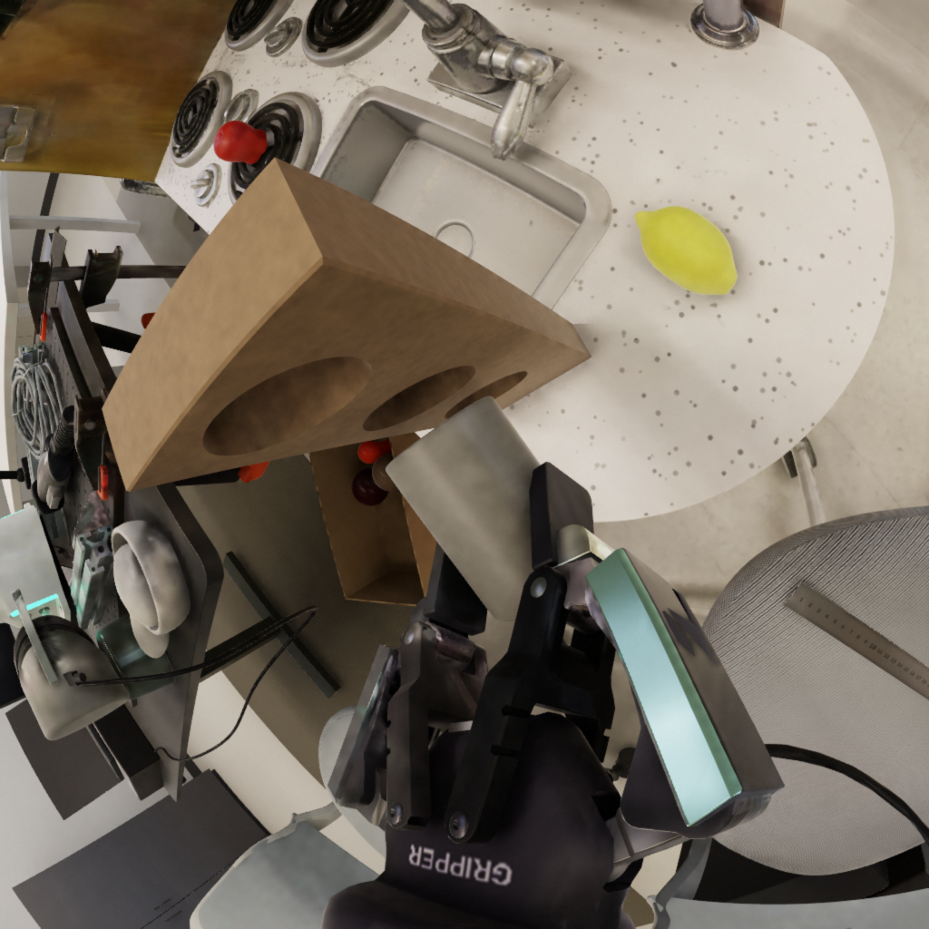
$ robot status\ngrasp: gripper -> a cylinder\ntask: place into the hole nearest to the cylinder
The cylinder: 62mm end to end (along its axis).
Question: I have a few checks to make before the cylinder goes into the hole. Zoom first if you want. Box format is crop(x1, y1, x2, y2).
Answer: crop(250, 220, 620, 590)
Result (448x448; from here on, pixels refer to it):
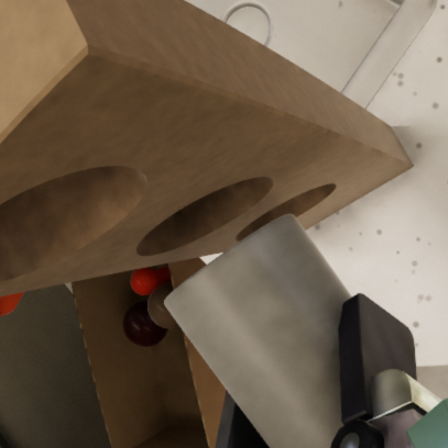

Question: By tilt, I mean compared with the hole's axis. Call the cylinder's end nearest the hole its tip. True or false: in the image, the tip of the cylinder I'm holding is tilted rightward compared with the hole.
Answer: False

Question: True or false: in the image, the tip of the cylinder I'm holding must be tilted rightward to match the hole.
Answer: True

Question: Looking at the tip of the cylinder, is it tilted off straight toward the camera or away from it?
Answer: Toward

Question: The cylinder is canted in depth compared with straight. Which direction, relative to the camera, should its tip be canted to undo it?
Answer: Away from the camera

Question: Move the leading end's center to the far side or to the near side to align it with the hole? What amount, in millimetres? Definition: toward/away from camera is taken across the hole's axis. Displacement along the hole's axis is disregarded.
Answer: far side, 6 mm

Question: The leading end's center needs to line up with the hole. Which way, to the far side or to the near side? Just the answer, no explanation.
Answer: far side

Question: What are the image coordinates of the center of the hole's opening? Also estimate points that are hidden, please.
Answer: (205, 218)

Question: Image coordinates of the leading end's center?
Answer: (226, 256)

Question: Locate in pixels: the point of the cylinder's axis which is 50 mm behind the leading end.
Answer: (333, 404)

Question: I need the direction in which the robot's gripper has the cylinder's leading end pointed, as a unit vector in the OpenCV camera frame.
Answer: [-0.58, -0.81, -0.01]

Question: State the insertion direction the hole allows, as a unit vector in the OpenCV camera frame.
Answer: [-0.47, -0.88, 0.06]

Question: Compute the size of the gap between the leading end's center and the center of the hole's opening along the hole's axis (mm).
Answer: 14 mm

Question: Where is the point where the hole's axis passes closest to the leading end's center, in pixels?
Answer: (227, 259)

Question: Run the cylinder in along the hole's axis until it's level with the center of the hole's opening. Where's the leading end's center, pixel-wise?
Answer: (203, 213)
